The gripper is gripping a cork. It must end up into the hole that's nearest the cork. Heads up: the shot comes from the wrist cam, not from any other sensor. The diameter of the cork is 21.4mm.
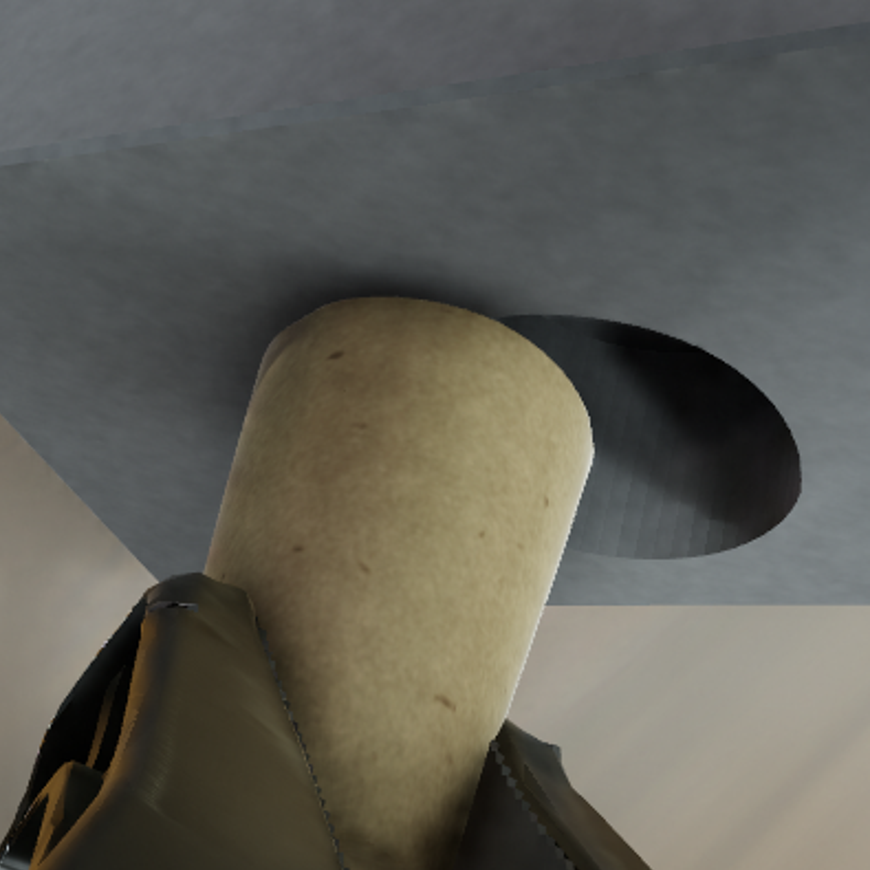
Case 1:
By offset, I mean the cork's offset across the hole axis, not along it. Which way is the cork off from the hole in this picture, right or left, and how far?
Left, 11 mm

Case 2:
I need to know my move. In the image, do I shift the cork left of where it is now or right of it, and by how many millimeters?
Right of it, 11 mm

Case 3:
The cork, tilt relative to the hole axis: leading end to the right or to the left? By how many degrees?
0°

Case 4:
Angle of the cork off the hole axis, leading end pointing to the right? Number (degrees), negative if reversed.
0

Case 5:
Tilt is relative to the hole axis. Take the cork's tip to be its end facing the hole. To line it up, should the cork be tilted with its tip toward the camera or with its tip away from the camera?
Tilt it 5° with its tip toward the camera.

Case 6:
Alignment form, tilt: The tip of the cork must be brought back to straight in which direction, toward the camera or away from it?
The tip must be brought back 5° toward the camera.

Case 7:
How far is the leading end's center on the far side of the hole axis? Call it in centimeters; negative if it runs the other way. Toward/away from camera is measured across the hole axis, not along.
-0.1

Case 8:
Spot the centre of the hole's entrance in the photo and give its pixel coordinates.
(595, 446)

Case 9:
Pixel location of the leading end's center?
(427, 413)

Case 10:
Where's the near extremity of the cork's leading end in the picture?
(449, 300)

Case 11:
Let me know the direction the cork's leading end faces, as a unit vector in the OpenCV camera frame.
[0.20, -0.69, 0.69]

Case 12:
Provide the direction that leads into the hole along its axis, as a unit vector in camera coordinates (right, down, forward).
[0.22, -0.74, 0.63]

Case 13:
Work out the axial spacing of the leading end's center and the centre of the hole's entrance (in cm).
0.2

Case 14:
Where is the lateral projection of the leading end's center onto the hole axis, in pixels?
(590, 468)

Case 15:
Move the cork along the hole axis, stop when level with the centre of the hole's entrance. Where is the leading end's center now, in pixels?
(433, 391)
